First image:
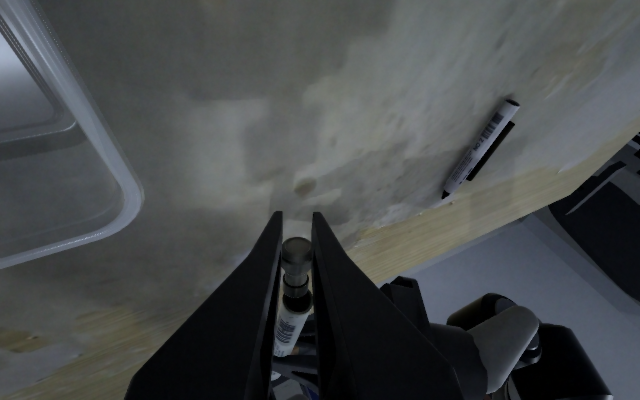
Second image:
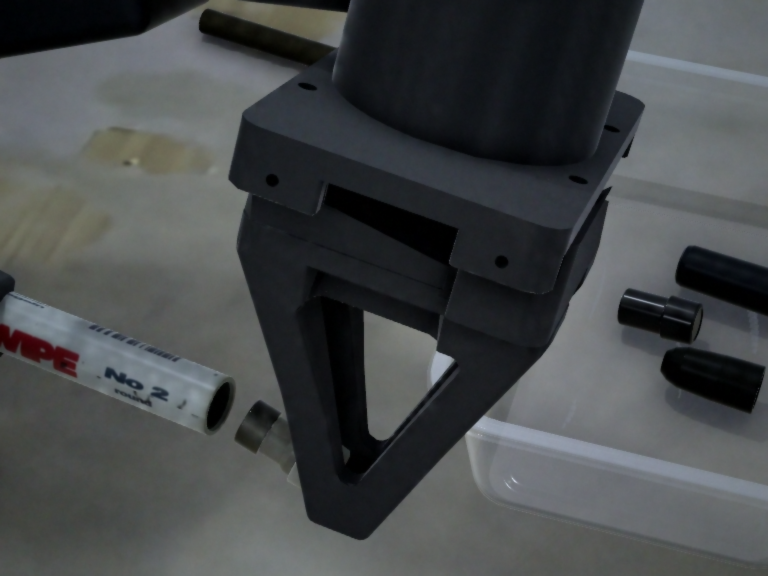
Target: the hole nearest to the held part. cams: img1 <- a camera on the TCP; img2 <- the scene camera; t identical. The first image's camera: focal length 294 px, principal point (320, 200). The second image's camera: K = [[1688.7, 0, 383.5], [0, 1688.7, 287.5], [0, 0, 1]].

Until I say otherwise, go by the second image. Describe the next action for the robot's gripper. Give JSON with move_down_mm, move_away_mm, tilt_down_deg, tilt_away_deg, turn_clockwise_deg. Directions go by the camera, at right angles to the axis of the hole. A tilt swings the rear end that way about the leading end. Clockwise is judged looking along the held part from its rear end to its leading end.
{"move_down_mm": -0.7, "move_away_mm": -3.1, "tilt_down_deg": -10, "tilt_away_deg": -14, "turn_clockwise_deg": 0}
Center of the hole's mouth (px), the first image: (298, 299)
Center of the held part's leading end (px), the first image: (295, 288)
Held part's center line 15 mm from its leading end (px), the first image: (296, 263)
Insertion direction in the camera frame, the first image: [-0.22, 0.68, 0.70]
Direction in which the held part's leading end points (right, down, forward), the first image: [-0.08, 0.86, 0.51]
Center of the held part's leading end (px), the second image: (246, 419)
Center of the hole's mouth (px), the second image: (220, 406)
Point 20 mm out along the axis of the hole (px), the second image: (297, 436)
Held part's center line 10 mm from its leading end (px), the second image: (283, 442)
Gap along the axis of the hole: 6.0 mm
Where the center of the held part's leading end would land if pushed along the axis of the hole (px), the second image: (224, 411)
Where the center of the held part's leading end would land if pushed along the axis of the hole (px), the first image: (293, 294)
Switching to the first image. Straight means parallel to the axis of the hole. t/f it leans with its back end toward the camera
false
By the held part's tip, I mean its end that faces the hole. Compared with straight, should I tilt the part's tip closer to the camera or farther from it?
Farther from the camera.
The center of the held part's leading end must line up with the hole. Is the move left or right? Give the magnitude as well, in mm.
Right, 2.9 mm
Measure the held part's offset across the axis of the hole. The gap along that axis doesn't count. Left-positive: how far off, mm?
2.9 mm
